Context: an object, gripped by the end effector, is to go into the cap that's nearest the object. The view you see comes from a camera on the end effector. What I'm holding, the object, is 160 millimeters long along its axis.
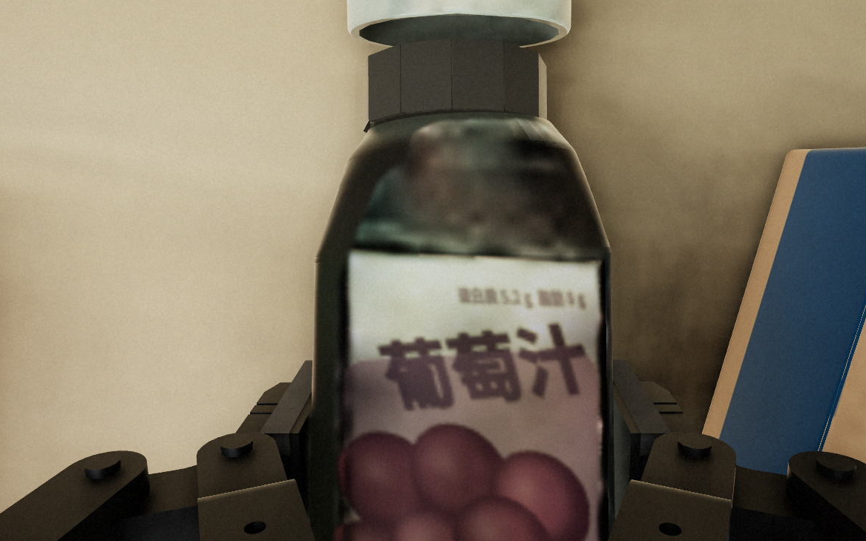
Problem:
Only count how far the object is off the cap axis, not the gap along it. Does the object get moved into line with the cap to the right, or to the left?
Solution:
right
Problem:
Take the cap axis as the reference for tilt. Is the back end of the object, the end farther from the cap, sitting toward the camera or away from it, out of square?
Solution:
Toward the camera
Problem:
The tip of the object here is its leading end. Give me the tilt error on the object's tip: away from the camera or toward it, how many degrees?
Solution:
Away from the camera, 9°
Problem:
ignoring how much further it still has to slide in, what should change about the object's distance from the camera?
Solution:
make it closer
